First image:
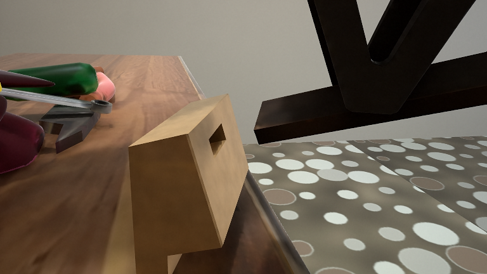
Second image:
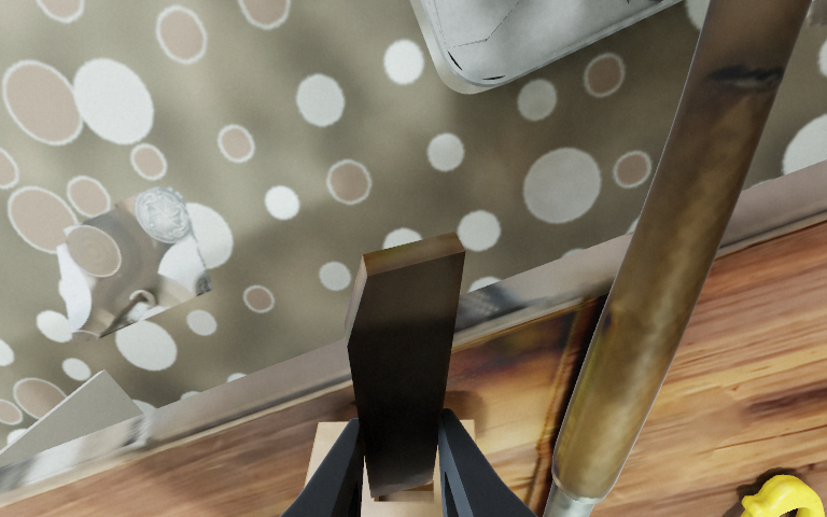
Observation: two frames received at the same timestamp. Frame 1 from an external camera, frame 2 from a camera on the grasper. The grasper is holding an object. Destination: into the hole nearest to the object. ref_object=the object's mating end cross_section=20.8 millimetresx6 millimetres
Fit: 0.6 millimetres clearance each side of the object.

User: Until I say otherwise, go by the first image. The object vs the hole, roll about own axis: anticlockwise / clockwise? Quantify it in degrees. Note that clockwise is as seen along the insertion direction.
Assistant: 15 deg anticlockwise
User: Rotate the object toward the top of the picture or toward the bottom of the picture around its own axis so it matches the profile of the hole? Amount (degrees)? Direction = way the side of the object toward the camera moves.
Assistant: 15 deg up
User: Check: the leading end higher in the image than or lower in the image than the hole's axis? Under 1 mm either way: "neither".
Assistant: higher
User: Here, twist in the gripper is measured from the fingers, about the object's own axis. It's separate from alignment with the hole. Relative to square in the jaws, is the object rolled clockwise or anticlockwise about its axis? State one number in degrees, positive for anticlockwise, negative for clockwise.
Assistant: 12
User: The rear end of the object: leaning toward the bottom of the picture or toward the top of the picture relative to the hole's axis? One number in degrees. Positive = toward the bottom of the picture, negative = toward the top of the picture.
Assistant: 1
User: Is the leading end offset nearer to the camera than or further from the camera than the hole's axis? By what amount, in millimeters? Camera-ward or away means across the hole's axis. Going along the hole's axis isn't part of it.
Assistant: 1.1 mm nearer
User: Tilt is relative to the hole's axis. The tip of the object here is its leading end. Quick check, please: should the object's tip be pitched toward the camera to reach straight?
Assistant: Yes
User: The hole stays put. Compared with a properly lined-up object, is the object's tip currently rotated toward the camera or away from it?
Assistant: The tip is rotated 5° away from the camera.
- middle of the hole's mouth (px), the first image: (218, 139)
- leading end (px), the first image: (259, 122)
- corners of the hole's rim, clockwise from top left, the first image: (221, 123), (226, 139), (214, 158), (208, 139)
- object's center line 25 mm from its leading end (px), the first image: (330, 108)
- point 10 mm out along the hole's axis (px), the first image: (243, 134)
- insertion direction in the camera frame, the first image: [-0.96, 0.21, 0.20]
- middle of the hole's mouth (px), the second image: (404, 490)
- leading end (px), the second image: (400, 481)
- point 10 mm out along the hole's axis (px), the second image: (401, 479)
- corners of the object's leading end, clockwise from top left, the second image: (368, 479), (427, 465), (432, 483), (371, 499)
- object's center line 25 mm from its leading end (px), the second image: (400, 447)
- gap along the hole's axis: 16.9 mm
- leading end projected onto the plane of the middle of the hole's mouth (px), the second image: (404, 500)
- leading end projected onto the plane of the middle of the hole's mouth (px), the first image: (215, 131)
